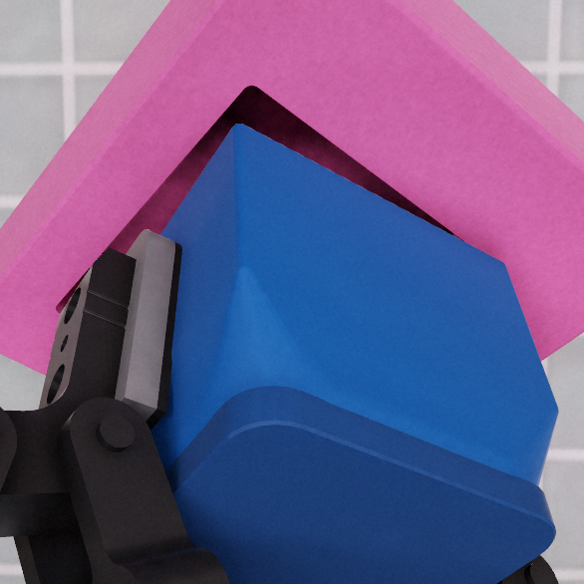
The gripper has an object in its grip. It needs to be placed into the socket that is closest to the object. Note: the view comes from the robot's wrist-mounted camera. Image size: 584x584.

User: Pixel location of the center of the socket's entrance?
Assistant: [275, 290]
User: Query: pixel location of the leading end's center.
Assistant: [289, 306]
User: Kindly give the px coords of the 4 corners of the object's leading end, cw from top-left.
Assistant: [236, 119], [508, 264], [326, 438], [84, 347]
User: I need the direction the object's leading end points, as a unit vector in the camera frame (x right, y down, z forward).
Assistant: [-0.04, -0.71, 0.70]
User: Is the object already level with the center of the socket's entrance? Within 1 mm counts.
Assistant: no
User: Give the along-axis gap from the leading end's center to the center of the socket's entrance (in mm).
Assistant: 3.7
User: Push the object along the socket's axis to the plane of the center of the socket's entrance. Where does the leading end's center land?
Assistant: [288, 294]
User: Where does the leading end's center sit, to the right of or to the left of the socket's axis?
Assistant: right
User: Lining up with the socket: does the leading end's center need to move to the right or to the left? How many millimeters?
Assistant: 2.8 mm left
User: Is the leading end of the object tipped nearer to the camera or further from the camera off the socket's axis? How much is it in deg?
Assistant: 0°
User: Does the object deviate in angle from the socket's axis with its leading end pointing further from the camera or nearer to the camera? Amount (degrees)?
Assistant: 0°
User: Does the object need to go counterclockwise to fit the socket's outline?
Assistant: No
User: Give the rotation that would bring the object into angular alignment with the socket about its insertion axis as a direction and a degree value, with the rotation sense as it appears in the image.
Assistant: clockwise 7 deg
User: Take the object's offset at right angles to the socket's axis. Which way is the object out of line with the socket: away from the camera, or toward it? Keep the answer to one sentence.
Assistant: It is out of line away from the camera.
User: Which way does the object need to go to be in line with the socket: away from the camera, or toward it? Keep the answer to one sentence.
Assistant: It needs to go toward the camera.
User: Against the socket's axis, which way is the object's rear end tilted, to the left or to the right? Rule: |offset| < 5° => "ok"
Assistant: ok
